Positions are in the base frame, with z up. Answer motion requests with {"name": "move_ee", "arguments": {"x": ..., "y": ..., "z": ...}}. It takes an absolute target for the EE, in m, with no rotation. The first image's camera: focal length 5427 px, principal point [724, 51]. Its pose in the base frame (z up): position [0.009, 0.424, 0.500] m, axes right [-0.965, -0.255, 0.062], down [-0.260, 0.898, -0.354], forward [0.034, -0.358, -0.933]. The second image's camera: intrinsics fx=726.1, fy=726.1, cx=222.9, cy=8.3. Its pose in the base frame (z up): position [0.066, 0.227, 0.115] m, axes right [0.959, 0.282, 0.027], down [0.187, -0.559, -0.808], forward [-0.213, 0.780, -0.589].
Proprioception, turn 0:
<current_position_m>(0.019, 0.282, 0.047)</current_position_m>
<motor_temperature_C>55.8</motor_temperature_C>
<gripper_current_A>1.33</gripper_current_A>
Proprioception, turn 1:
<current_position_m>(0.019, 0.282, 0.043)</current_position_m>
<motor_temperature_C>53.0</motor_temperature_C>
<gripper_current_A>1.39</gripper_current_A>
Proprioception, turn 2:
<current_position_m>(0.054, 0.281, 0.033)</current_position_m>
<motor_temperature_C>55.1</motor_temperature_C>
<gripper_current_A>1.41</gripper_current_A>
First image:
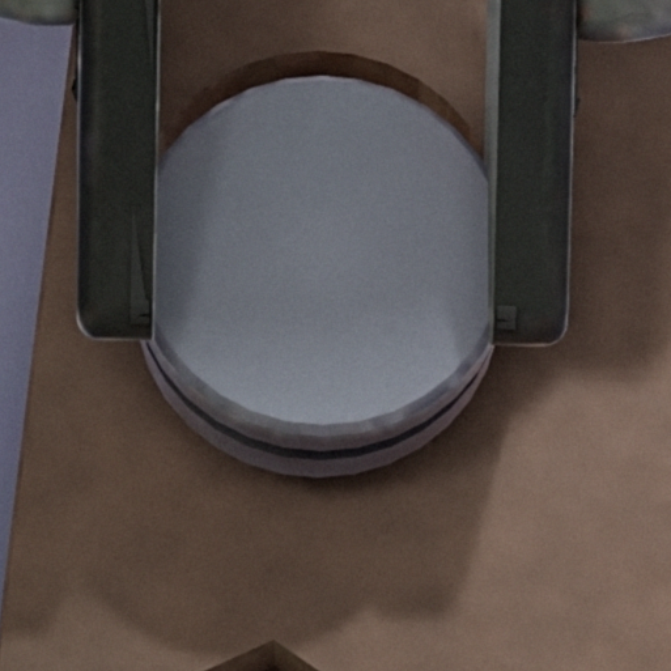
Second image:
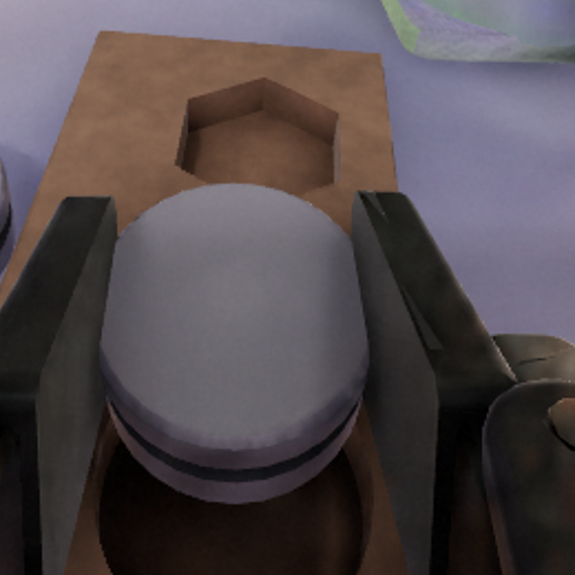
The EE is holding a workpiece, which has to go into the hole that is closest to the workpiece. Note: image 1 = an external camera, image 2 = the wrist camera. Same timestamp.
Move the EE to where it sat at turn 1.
{"name": "move_ee", "arguments": {"x": 0.019, "y": 0.282, "z": 0.043}}
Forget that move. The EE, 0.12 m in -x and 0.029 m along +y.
{"name": "move_ee", "arguments": {"x": -0.066, "y": 0.310, "z": 0.033}}
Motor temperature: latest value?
55.1 C
